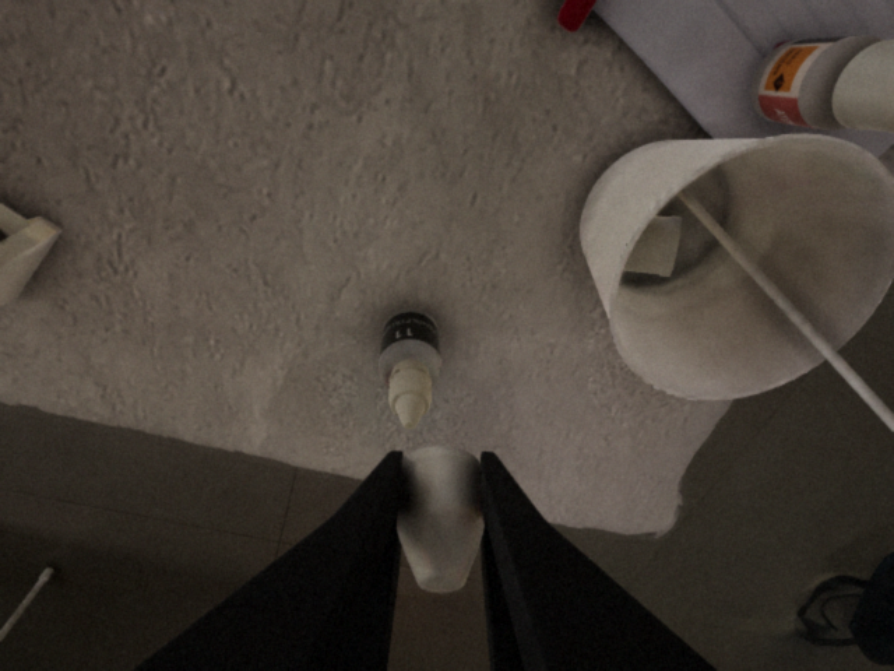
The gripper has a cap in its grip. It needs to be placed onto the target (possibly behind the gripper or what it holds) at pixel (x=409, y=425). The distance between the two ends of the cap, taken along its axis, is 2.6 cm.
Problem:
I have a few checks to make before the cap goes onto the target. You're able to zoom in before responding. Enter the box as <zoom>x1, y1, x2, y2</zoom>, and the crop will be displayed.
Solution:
<zoom>310, 300, 620, 610</zoom>
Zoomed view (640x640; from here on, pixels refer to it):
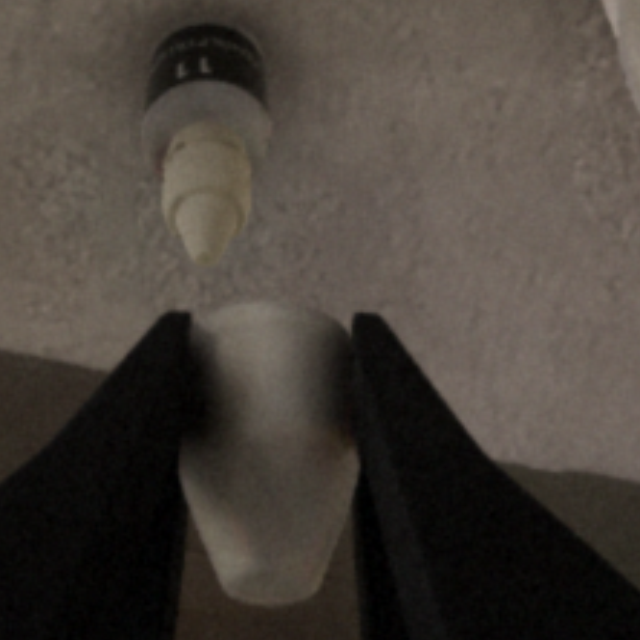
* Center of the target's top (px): (206, 259)
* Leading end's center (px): (267, 349)
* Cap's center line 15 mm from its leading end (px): (269, 479)
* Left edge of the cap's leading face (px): (181, 349)
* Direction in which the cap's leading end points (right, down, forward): [-0.03, -0.67, 0.74]
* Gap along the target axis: 26.2 mm
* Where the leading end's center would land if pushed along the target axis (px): (263, 207)
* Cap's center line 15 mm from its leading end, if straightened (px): (270, 460)
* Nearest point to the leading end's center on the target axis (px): (198, 407)
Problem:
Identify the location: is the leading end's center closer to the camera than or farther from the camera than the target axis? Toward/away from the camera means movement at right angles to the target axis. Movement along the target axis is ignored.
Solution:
Closer
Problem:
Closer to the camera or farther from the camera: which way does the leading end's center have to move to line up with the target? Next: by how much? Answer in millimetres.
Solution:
9.3 mm farther
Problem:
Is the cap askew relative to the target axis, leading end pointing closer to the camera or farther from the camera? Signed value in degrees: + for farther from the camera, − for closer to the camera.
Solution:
-12.8
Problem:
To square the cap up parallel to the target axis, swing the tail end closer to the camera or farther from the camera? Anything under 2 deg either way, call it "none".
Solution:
Closer
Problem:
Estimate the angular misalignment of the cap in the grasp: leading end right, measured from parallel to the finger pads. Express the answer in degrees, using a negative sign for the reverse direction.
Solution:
-2.2
